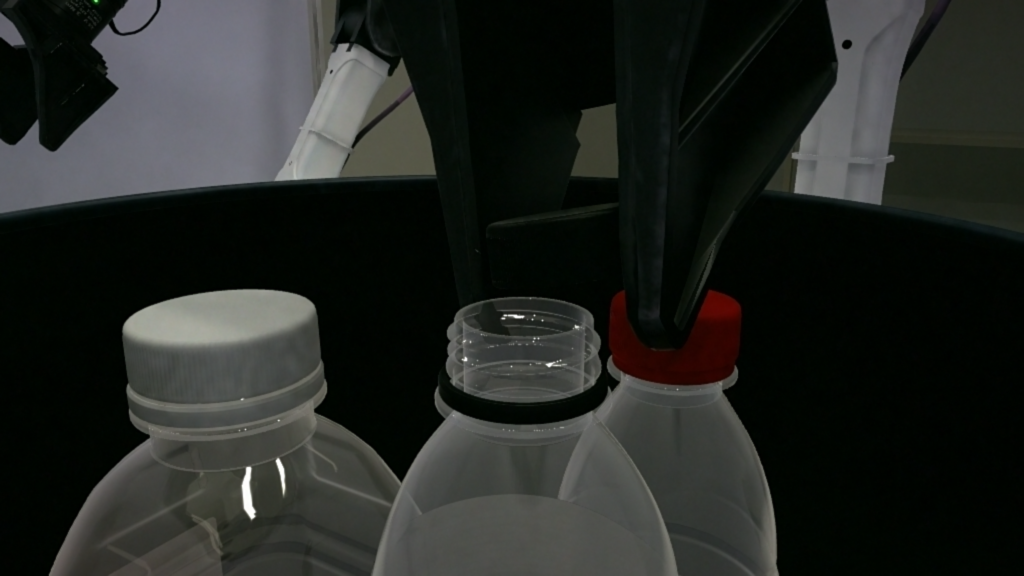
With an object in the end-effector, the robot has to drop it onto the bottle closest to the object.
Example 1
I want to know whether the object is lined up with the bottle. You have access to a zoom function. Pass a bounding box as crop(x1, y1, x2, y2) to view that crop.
crop(460, 70, 820, 430)
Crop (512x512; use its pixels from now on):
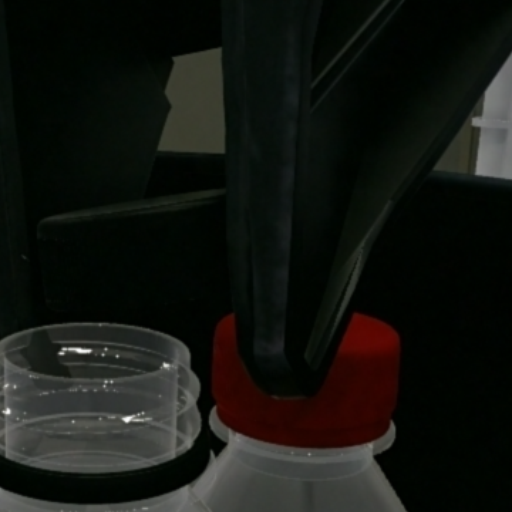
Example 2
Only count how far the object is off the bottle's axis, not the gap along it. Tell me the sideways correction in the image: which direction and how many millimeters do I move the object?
Left, 9 mm
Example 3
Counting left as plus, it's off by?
-9 mm
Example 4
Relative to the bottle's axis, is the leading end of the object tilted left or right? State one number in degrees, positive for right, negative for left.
9
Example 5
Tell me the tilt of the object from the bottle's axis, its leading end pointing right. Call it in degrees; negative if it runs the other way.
9
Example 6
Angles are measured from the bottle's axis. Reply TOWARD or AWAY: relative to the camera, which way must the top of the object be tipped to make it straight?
TOWARD
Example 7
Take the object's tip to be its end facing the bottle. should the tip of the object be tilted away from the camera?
yes
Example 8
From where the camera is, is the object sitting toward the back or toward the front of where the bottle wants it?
back
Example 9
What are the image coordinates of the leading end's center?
(159, 289)
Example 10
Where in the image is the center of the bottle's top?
(90, 349)
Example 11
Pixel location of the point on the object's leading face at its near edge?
(160, 305)
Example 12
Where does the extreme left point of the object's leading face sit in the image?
(47, 305)
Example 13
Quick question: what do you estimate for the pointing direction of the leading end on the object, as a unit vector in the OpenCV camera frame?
[0.15, 0.98, 0.13]
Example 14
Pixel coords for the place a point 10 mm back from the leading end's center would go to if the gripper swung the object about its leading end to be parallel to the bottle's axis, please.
(160, 214)
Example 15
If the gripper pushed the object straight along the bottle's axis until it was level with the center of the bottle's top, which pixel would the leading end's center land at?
(158, 326)
